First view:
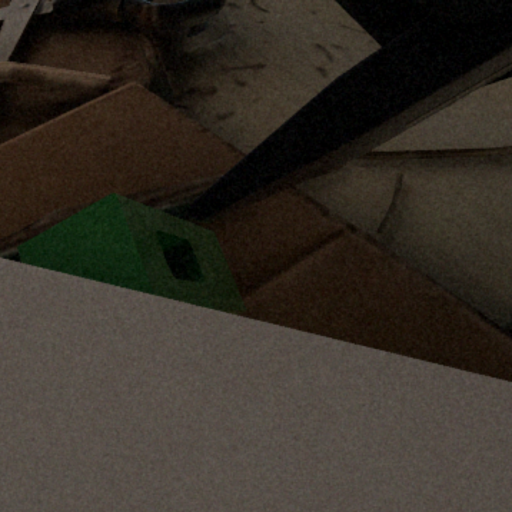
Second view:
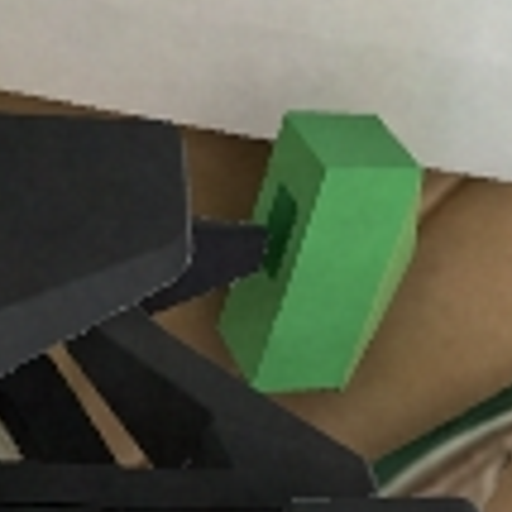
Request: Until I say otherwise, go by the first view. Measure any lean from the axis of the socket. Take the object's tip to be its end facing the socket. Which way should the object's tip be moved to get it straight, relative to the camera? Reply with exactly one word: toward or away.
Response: away
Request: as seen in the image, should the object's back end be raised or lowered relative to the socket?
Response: it should be lowered.
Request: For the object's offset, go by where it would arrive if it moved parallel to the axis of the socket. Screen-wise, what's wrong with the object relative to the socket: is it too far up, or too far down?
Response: It's too far up on the screen.
